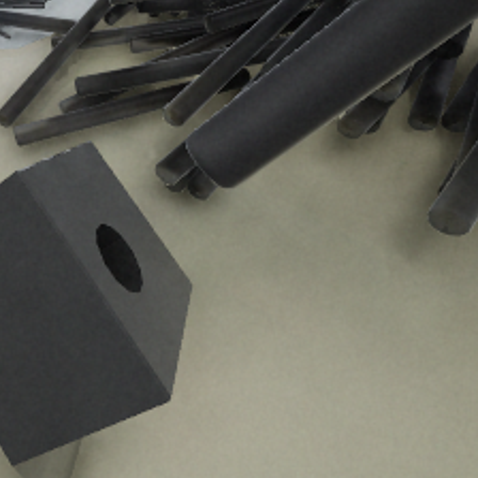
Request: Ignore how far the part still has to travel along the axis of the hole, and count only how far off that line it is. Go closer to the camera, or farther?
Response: Farther.
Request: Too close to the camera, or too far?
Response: Too close.
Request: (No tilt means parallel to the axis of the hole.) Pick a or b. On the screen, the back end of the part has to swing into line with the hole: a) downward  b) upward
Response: a
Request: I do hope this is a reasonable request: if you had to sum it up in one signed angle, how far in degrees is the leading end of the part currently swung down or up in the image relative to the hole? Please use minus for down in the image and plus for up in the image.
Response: -4°
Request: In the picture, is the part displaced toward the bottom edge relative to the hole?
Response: No
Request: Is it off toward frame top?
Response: Yes
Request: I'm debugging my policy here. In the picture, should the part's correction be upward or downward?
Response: Downward
